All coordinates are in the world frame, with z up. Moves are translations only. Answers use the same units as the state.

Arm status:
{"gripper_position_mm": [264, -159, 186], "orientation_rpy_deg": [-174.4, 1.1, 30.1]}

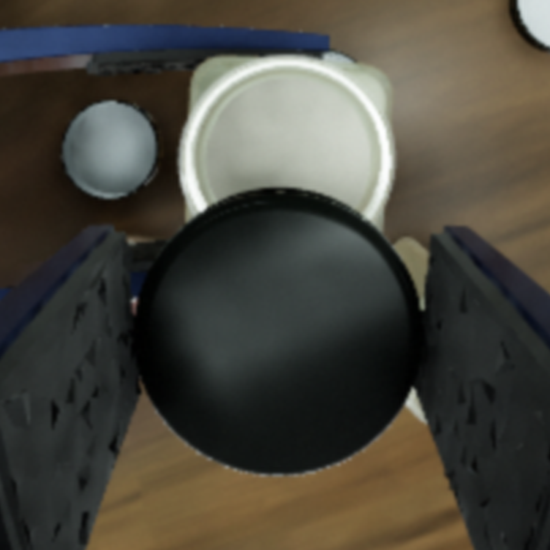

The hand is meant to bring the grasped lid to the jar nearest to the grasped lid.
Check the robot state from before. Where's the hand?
[264, -159, 186]
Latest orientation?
[-174.4, 1.1, 30.1]
